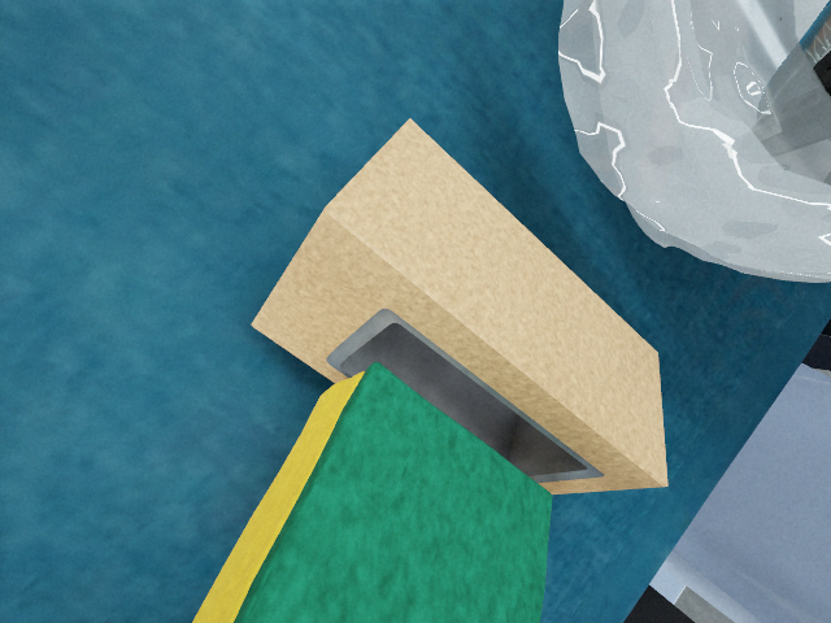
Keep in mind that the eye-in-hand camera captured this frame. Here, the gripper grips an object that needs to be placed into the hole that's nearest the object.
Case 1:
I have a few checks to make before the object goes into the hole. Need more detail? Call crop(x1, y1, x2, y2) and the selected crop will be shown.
crop(250, 173, 700, 623)
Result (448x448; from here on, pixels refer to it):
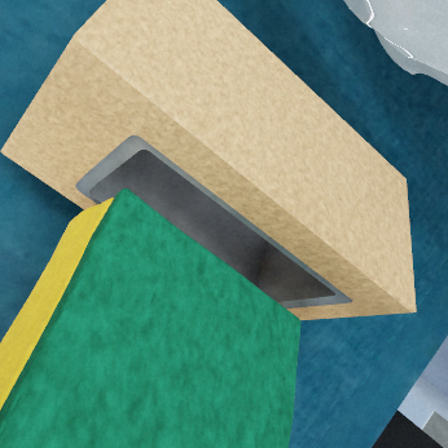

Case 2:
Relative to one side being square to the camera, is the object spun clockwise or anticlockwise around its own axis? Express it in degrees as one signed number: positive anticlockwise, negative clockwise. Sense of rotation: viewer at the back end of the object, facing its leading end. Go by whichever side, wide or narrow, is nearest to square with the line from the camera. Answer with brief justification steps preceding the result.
Across its leading end, its midline runs from (96, 200) to (259, 318)
Square to the camera, that would run from (83, 225) to (296, 306)
So it's rolled about 33° clockwise
=> -33

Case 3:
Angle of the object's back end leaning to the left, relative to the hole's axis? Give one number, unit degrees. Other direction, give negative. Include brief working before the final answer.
Leading end at (185, 264)
30 mm back along its center line: (150, 369)
If it were straight, that would be at (148, 368)
The difference has a component of 1.4 px to the right
At about 3.95 px/mm, that's 1.4 / 3.95 = 0.4 mm
Its back end leans asin(0.4 / 30) = 1° that way, so its leading end points to the left
=> -1

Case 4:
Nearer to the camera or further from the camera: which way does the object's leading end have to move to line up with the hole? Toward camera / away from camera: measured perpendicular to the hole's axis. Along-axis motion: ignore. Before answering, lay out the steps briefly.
Leading end at (185, 264), hole at (206, 241)
Gap along the axis ≈ 6.5 mm
Pushed straight in, it lands at (191, 246)
Its miss has a component of 9.4 px further from the camera
Scale that way ≈ 1.52 px/mm
Offset = 9.4 / 1.52 = 6.2 mm
=> nearer

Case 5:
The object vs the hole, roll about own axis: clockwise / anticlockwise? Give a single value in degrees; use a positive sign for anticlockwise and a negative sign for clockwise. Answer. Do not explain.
-3

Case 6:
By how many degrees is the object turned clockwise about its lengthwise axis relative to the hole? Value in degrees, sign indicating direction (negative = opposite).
3
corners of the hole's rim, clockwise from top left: (85, 191), (145, 146), (337, 295), (248, 305)
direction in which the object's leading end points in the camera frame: [0.33, -0.69, 0.64]
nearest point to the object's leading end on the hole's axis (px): (200, 260)
